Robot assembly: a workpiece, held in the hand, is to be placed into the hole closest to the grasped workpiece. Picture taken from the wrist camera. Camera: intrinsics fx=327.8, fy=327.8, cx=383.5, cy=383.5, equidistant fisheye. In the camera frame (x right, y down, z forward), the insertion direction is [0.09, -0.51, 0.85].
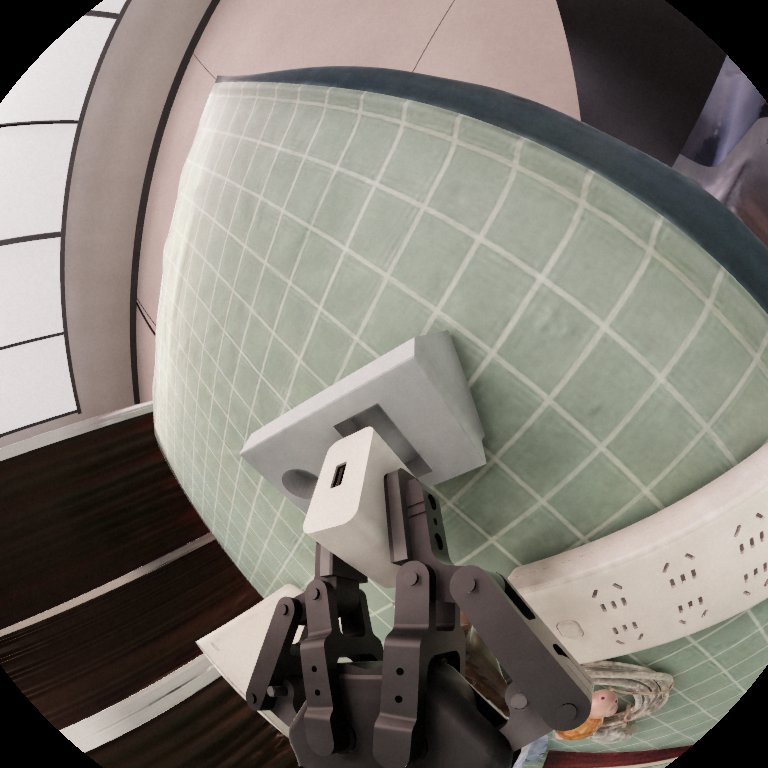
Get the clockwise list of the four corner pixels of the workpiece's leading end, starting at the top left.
(332, 443), (371, 424), (428, 490), (392, 503)
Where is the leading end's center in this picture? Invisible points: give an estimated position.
(382, 468)
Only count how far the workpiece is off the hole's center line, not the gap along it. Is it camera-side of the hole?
No.
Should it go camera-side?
Yes.
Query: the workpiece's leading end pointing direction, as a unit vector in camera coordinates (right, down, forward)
[0.10, -0.51, 0.85]
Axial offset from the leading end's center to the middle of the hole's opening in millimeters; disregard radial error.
9.6 mm
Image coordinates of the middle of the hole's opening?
(384, 450)
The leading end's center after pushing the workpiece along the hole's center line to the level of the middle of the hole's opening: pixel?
(384, 455)
